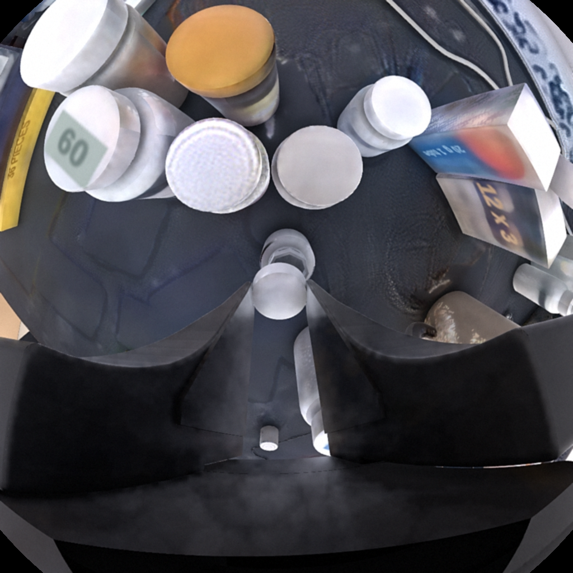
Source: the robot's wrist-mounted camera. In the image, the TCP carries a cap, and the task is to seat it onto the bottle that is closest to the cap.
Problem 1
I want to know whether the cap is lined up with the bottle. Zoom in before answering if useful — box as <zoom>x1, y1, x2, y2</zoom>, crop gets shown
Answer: <zoom>220, 240, 320, 340</zoom>
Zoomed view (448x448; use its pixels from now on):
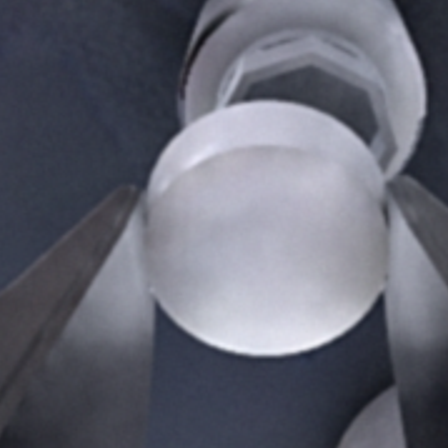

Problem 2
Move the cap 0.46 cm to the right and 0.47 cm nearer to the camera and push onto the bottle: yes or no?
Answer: No. Tilt the cap's back end 8.0° nearer to the camera, pivoting on its leading end. Then make that move, and slide it straight on.

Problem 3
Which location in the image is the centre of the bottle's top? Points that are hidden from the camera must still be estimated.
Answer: (304, 142)

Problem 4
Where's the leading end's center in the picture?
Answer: (267, 204)

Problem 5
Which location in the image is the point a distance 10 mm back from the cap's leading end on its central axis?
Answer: (267, 252)

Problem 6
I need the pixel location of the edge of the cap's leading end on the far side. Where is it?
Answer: (272, 302)

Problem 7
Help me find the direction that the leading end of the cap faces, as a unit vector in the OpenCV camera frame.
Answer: [-0.03, -0.51, 0.86]

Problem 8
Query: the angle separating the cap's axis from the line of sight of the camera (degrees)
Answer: 30.6°

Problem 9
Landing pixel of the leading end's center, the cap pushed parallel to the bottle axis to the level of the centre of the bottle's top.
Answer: (267, 182)

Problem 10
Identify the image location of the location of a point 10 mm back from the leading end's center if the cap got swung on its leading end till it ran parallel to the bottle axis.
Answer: (266, 240)

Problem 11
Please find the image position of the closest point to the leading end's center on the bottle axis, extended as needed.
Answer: (306, 163)
